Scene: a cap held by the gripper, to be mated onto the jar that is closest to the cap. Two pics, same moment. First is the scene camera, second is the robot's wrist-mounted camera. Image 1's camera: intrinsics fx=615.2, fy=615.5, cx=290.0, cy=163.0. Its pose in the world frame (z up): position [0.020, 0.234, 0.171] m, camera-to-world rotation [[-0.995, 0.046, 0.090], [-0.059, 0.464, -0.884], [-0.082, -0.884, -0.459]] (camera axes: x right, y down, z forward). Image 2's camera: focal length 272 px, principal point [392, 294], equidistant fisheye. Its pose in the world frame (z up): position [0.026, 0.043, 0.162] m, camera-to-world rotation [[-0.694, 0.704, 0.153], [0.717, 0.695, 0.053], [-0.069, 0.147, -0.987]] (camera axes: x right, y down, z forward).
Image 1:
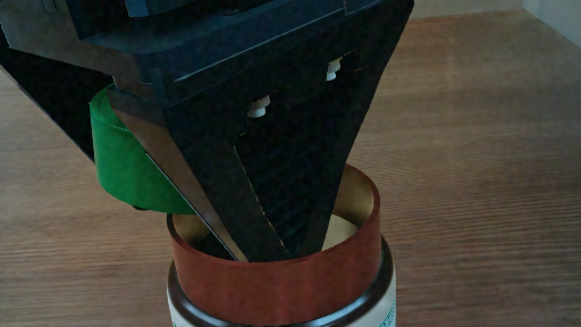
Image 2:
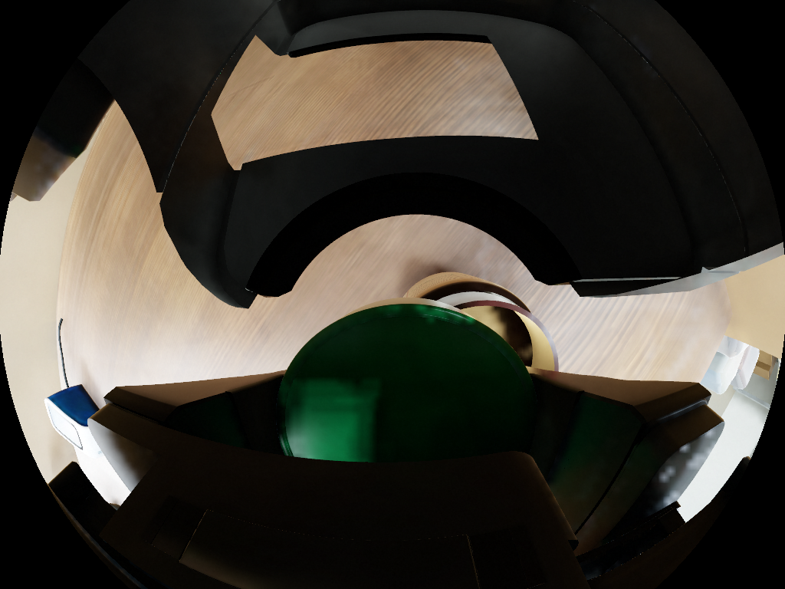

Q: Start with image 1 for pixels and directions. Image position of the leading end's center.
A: [214, 161]

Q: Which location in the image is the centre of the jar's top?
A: [273, 201]

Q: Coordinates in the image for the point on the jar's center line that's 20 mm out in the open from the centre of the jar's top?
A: [266, 136]

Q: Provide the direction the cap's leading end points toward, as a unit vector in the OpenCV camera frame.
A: [-0.01, 0.92, 0.40]

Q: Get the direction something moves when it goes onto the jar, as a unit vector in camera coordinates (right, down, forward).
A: [0.08, 0.88, 0.46]

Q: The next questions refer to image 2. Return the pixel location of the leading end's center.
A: [406, 407]

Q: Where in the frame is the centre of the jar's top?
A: [479, 389]

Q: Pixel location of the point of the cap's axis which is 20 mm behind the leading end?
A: [406, 442]

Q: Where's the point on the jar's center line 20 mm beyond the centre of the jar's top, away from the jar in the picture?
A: [495, 423]

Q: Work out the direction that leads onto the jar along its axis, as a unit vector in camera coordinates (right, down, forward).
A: [0.07, -0.15, 0.99]

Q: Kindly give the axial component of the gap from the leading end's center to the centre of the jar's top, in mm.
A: 5.8 mm

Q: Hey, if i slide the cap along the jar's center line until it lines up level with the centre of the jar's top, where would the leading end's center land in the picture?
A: [407, 398]

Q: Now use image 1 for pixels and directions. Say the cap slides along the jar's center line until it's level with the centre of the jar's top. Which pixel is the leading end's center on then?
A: [216, 178]

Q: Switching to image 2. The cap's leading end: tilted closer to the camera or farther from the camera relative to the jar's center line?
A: Farther
